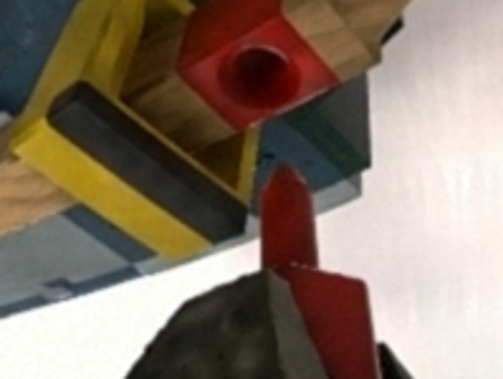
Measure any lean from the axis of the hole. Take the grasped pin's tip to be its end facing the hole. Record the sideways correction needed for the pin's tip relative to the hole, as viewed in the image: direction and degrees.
Right, 6°
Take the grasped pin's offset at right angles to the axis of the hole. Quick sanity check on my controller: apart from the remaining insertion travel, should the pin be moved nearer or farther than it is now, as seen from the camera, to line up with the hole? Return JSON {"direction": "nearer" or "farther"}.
{"direction": "nearer"}
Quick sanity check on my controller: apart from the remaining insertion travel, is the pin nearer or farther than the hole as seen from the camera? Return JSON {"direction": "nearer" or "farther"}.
{"direction": "farther"}
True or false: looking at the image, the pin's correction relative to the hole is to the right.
False
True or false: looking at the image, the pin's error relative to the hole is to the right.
True
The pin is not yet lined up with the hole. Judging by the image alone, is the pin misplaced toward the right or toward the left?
Toward the right
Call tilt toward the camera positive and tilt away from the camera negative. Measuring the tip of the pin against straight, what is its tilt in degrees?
-5°
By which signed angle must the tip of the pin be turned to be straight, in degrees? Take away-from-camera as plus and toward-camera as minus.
-5°
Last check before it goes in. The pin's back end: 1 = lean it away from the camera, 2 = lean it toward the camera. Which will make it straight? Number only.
1
